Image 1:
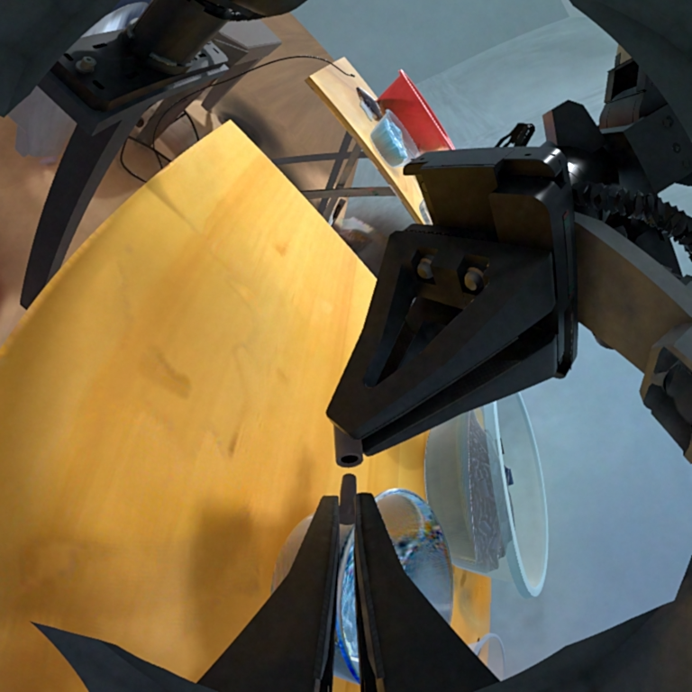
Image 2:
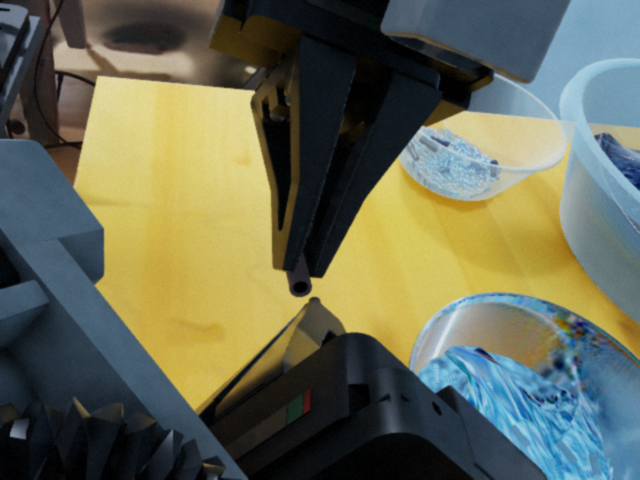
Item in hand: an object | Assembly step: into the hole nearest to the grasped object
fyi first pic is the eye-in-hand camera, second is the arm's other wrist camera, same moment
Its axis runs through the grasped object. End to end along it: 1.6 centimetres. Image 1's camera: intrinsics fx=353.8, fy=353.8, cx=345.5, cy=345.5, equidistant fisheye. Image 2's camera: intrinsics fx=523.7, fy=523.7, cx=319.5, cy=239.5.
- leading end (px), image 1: [349, 477]
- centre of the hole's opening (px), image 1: [349, 460]
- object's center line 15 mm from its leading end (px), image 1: [346, 516]
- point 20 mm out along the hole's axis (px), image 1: [354, 520]
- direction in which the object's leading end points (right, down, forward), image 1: [0.06, -0.49, 0.87]
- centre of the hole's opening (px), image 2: [300, 288]
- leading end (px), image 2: [314, 301]
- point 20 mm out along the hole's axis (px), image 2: [307, 325]
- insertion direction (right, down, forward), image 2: [-0.14, -0.54, 0.83]
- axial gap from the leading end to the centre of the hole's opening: 1.8 mm
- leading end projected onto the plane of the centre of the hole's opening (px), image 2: [314, 298]
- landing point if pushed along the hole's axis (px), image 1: [348, 472]

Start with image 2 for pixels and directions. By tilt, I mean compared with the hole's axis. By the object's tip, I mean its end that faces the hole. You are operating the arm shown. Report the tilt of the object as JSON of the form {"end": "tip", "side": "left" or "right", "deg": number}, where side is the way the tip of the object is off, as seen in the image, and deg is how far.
{"end": "tip", "side": "right", "deg": 10}

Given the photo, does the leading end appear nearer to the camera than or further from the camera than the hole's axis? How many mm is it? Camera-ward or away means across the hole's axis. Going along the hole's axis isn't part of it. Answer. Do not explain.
further, 6.1 mm

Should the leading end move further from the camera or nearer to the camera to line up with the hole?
nearer

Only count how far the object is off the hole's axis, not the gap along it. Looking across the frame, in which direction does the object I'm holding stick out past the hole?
To the right.

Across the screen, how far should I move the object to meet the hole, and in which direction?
4.0 mm to the left
